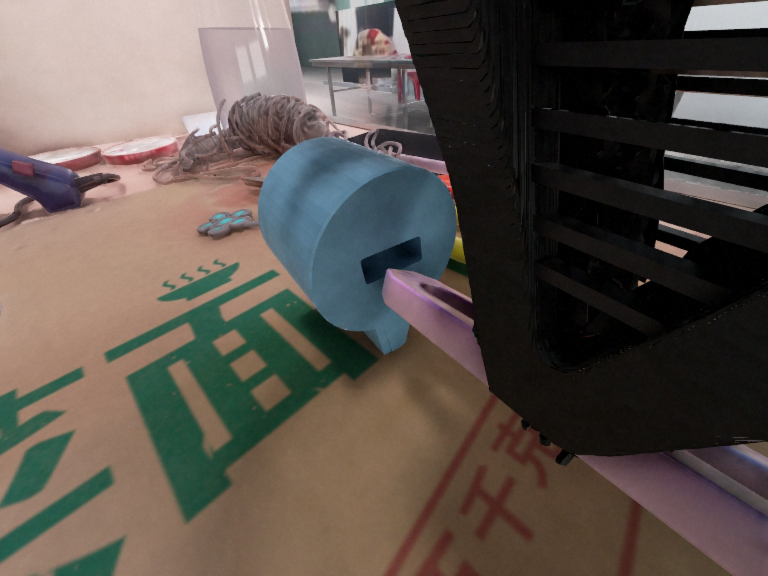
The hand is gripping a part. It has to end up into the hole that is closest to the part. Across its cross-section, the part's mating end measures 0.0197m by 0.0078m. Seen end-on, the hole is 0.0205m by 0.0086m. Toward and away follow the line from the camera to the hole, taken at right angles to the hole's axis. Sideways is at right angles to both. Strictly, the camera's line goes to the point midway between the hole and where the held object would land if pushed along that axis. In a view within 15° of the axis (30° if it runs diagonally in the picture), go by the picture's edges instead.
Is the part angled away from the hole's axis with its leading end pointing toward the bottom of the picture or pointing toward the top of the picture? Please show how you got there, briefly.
Leading end at (397, 282)
50 mm back along its center line: (594, 405)
If it were straight, that would be at (578, 429)
The difference has a component of 28.6 px toward the top of the picture
At about 6.24 px/mm, that's 28.6 / 6.24 = 4.6 mm
Its tail end leans asin(4.6 / 50) = 5° that way, so its leading end points toward the bottom of the picture
Answer: Down
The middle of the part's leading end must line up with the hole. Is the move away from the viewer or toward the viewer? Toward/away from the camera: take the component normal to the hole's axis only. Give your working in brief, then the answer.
Leading end at (397, 282), hole at (393, 259)
Gap along the axis ≈ 3.7 mm
Pushed straight in, it lands at (389, 275)
Its miss has a component of 6.2 px away from the viewer
Scale that way ≈ 2.42 px/mm
Offset = 6.2 / 2.42 = 2.6 mm
Answer: Toward
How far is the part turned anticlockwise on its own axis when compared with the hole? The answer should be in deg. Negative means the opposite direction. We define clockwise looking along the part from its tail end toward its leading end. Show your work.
Across its leading end, its midline runs from (392, 294) to (401, 269)
Matched to the hole, that would run from (398, 293) to (395, 270)
So it's rolled about 29° clockwise
Answer: -29
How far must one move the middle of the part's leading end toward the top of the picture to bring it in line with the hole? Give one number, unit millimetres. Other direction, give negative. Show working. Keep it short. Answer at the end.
Leading end at (397, 282), hole at (393, 259)
Gap along the axis ≈ 3.7 mm
Pushed straight in, it lands at (389, 275)
Its miss has a component of 15.2 px toward the bottom of the picture
Scale that way ≈ 3.62 px/mm
Offset = 15.2 / 3.62 = 4.2 mm
Answer: +4.2
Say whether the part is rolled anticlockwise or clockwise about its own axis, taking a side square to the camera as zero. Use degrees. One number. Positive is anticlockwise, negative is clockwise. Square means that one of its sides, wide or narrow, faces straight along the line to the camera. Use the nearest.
+20
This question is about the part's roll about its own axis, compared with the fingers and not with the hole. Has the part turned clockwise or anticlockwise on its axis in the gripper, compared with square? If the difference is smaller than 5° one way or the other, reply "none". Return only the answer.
Clockwise
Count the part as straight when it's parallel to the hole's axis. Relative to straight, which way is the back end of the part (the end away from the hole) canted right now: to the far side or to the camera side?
Camera side
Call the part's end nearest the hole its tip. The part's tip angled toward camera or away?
away
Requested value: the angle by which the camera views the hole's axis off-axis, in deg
47°
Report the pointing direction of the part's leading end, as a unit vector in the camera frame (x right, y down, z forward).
[-0.59, -0.40, 0.70]
